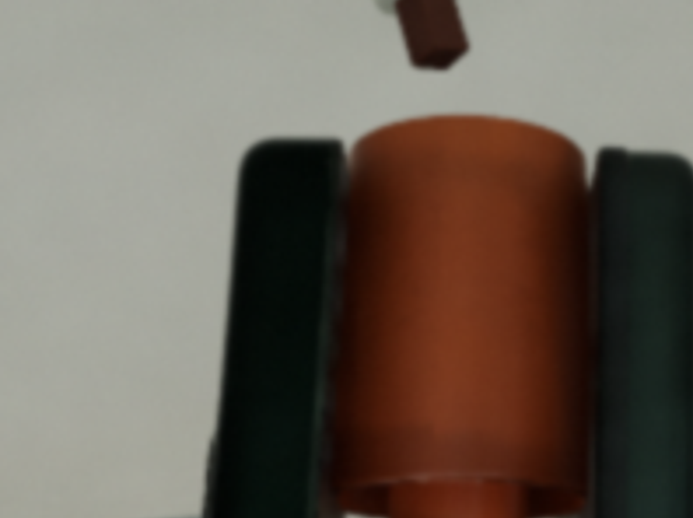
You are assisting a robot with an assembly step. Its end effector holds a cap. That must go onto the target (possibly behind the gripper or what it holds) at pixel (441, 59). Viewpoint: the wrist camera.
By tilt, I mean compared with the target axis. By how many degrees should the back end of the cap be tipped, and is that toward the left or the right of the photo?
16.4°, toward the right.

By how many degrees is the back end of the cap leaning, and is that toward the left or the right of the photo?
16.4°, toward the left.

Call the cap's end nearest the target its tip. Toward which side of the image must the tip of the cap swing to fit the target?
Left
